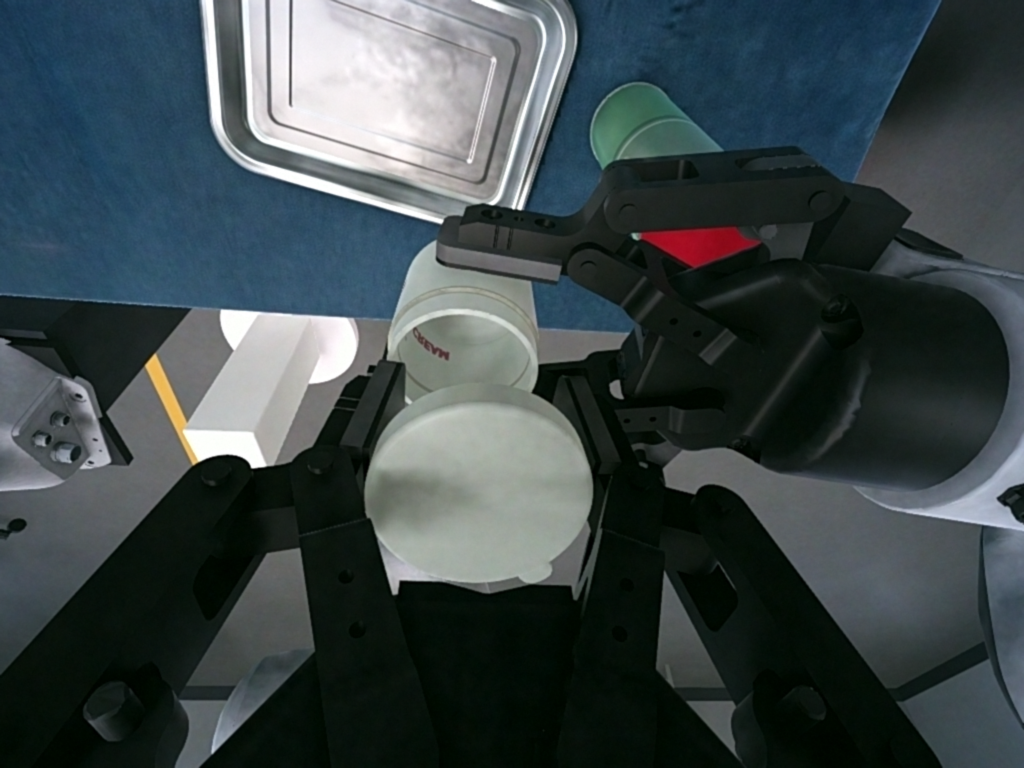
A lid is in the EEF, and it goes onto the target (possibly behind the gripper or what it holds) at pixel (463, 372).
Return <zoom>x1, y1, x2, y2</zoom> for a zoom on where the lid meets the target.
<zoom>320, 220, 720, 620</zoom>
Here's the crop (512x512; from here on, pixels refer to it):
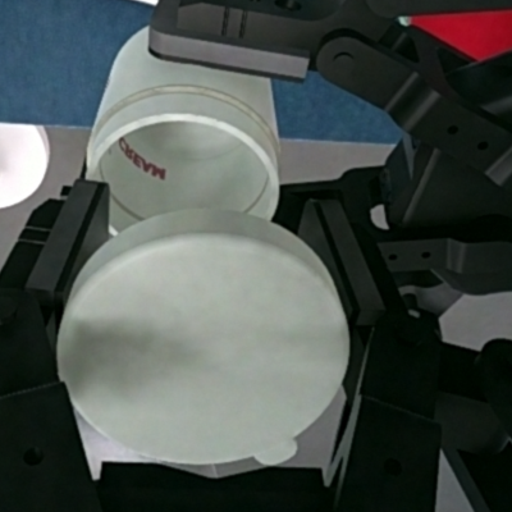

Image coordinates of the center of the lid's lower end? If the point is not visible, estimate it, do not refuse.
(205, 328)

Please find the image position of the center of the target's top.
(183, 195)

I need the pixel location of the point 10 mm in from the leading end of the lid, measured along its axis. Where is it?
(205, 362)

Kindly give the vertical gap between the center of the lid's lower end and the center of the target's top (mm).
36.2 mm

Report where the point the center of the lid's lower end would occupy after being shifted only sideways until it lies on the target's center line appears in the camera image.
(172, 318)

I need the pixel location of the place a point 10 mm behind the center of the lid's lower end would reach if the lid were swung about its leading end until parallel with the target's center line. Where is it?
(203, 372)

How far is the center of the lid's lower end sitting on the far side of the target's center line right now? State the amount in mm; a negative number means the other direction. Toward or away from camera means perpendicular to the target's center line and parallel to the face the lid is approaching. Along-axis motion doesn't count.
+2.6

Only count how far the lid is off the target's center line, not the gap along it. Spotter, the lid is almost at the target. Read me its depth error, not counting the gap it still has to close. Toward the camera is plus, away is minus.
-2.6 mm

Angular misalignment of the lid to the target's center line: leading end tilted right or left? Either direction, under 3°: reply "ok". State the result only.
ok

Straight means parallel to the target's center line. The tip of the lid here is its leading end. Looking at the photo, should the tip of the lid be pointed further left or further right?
It should be pointed further right.

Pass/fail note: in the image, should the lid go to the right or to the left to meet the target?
To the left

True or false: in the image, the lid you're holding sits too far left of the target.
False

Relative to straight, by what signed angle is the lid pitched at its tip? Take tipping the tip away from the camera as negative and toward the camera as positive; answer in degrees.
-15°
